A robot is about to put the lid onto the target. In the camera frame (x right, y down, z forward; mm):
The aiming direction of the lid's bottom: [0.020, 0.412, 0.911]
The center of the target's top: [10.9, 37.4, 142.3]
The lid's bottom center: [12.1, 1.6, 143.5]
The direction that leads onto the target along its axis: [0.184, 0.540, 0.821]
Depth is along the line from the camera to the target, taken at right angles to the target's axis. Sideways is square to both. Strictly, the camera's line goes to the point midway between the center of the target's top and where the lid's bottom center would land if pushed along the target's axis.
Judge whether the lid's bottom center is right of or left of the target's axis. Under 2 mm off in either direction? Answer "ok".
right
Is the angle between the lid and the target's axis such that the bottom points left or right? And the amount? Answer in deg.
7 deg left
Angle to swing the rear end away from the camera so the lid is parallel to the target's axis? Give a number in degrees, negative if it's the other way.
11
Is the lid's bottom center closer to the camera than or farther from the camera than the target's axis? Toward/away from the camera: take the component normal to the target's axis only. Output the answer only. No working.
farther
